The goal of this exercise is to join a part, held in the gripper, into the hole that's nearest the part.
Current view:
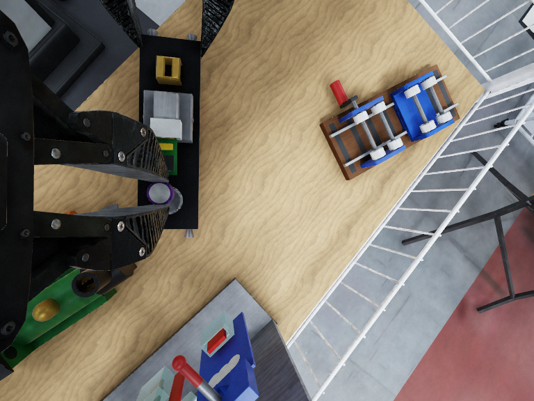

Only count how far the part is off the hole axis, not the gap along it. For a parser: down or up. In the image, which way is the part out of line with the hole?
up

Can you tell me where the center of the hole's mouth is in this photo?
[167, 200]

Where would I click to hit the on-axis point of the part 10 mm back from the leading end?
[159, 193]

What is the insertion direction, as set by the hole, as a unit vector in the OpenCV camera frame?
[-0.18, -0.01, 0.98]

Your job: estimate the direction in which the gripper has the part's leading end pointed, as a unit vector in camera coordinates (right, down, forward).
[-0.18, -0.01, 0.98]

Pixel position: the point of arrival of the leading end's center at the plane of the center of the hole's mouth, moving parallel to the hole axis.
[165, 193]
